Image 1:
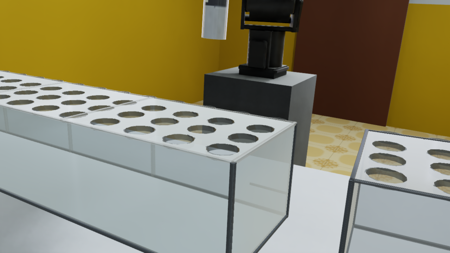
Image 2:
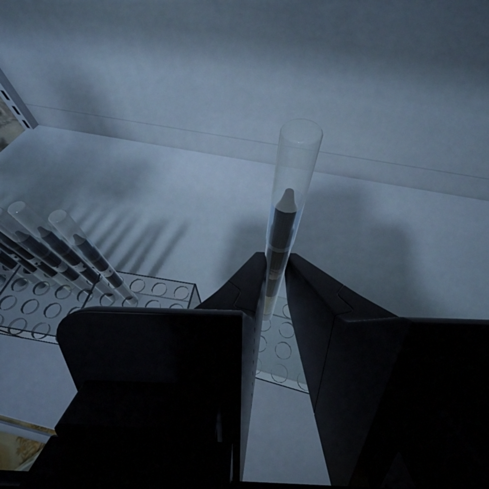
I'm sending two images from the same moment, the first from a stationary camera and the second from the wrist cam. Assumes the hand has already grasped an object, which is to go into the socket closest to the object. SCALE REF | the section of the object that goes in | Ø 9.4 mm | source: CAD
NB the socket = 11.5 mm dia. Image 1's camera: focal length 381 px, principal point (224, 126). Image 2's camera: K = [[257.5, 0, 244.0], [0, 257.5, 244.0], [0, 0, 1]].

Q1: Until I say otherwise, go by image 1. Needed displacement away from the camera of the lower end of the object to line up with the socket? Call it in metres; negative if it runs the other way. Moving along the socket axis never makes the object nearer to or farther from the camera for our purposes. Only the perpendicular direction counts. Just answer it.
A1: -0.0039
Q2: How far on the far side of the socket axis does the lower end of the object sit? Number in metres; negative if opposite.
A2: +0.0039
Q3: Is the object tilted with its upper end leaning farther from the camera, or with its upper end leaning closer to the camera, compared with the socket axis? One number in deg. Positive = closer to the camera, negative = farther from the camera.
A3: +1
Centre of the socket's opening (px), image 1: (201, 129)
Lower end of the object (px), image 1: (213, 38)
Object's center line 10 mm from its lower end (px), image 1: (215, 11)
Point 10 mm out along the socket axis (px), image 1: (202, 105)
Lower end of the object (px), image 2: (264, 314)
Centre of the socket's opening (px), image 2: (263, 323)
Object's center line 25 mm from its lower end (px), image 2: (267, 300)
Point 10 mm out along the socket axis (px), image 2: (264, 319)
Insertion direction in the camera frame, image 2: [-0.02, 0.54, 0.84]
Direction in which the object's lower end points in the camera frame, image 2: [0.00, 0.55, 0.84]
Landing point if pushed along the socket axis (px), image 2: (261, 329)
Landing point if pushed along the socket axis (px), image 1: (209, 127)
